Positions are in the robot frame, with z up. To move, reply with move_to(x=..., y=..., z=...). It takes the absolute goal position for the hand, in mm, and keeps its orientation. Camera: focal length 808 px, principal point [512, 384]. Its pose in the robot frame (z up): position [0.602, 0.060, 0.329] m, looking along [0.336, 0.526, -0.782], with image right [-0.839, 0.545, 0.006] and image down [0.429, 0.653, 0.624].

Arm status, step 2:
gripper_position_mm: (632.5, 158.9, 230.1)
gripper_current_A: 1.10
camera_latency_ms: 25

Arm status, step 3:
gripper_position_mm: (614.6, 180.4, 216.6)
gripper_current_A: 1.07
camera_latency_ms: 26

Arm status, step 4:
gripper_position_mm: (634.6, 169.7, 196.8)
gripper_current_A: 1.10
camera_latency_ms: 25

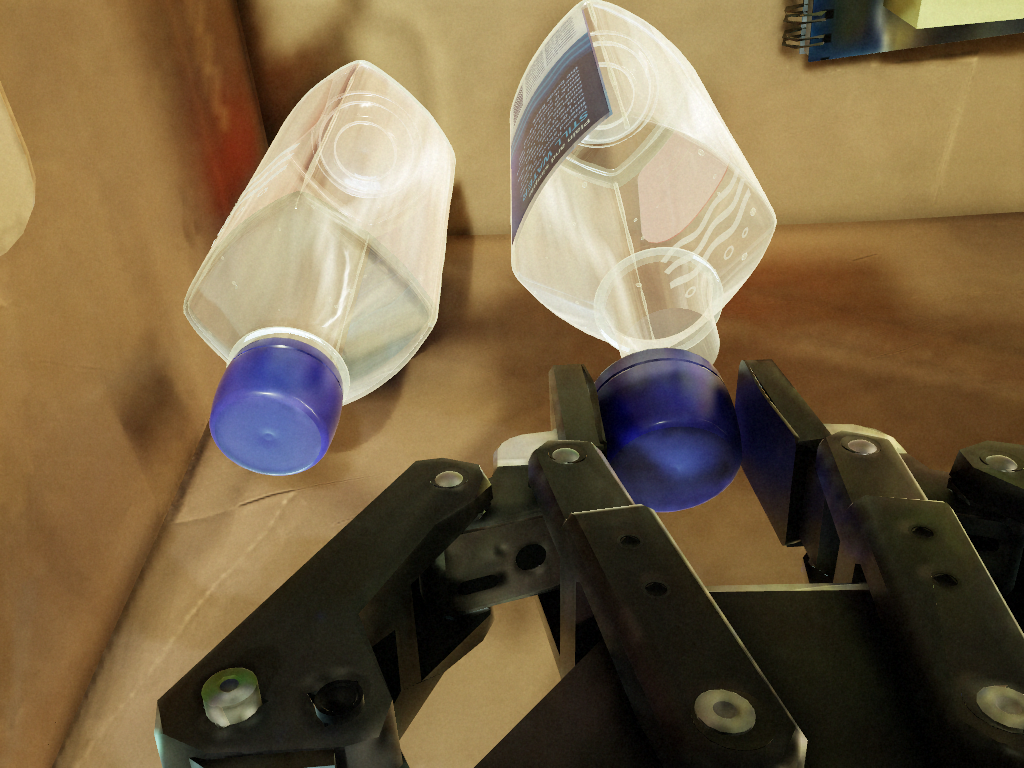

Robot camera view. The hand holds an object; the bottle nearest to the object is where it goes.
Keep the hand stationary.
move_to(x=634.6, y=169.7, z=196.8)
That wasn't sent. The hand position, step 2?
(632.5, 158.9, 230.1)
